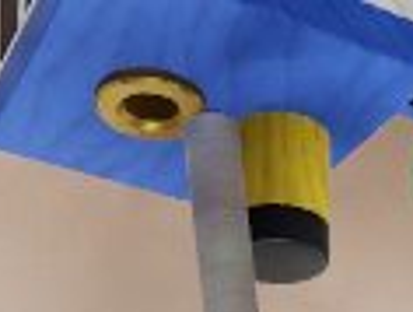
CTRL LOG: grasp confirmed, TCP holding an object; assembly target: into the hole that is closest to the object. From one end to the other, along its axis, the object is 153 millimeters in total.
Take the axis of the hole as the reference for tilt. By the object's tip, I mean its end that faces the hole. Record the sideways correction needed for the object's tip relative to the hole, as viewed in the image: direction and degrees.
Right, 7°
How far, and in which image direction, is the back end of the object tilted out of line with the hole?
7° to the right
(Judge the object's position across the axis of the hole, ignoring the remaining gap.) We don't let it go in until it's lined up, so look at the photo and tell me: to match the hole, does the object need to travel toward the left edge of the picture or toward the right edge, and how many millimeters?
Toward the left edge, 9 mm
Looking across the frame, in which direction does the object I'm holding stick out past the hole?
To the right.
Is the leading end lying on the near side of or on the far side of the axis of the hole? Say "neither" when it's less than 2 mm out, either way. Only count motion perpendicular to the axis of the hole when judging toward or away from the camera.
Near side
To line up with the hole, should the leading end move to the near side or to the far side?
Far side
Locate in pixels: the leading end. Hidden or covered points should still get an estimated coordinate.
[208, 116]
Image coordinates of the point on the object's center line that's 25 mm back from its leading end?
[227, 282]
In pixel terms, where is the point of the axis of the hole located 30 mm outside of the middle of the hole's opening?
[148, 301]
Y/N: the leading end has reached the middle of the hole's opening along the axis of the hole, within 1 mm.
No
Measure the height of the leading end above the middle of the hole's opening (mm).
6 mm
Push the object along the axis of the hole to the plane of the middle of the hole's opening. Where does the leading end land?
[209, 77]
